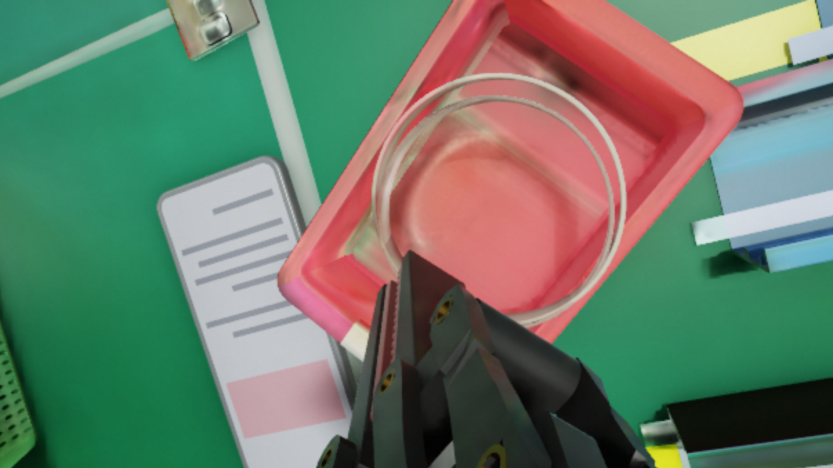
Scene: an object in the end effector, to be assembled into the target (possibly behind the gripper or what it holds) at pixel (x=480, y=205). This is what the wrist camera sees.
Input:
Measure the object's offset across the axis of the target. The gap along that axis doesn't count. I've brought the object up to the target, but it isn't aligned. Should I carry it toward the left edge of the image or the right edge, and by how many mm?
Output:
The left edge, 6 mm
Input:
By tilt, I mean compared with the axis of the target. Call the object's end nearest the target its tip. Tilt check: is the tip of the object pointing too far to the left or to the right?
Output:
right
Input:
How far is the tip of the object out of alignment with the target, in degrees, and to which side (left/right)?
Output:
3 degrees, right
